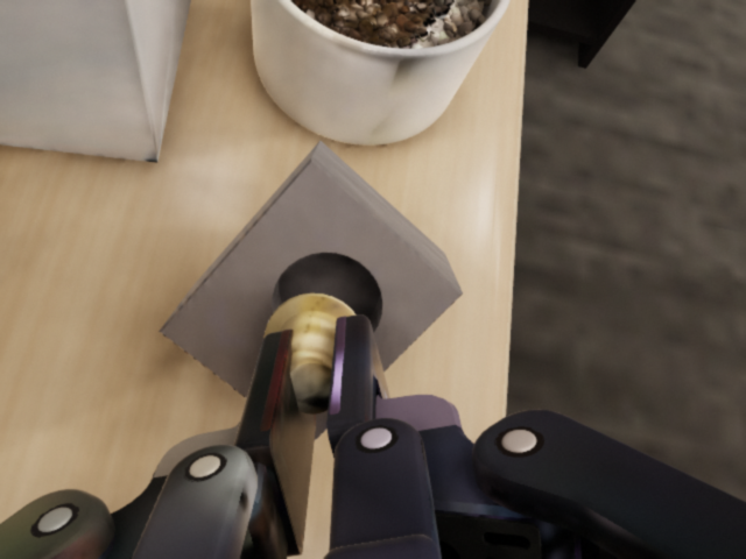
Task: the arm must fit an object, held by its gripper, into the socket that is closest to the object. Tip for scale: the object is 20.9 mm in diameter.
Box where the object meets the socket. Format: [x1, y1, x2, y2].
[190, 200, 460, 470]
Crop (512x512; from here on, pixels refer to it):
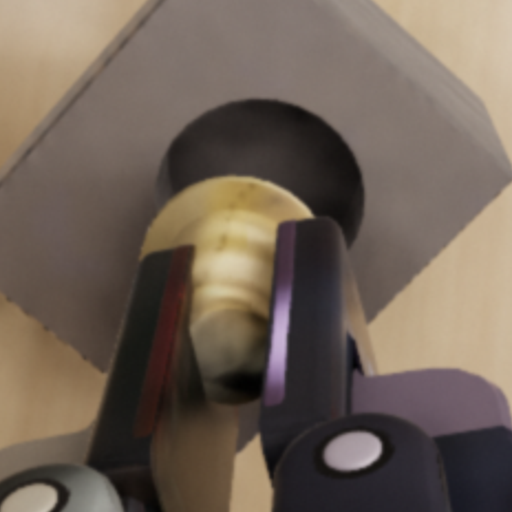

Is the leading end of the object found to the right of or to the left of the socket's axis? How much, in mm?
Left, 1.6 mm

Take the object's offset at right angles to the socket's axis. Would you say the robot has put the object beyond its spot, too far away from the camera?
Yes

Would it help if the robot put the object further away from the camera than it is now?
No

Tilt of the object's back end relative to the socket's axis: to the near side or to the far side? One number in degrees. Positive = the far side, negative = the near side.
-1.4

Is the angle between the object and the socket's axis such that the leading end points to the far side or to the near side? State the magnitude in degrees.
Far side, 1.4°
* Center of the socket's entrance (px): (260, 199)
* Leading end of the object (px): (235, 265)
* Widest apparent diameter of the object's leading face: 190 px
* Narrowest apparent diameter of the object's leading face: 175 px
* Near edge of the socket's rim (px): (274, 99)
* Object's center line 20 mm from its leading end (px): (222, 344)
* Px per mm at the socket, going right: 8.9
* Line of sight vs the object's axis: 22.2°
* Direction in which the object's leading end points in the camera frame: [-0.02, -0.29, 0.96]
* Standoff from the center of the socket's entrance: 3.9 mm
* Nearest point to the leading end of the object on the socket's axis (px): (258, 212)
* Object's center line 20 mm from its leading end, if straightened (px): (222, 348)
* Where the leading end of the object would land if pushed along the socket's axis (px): (238, 252)
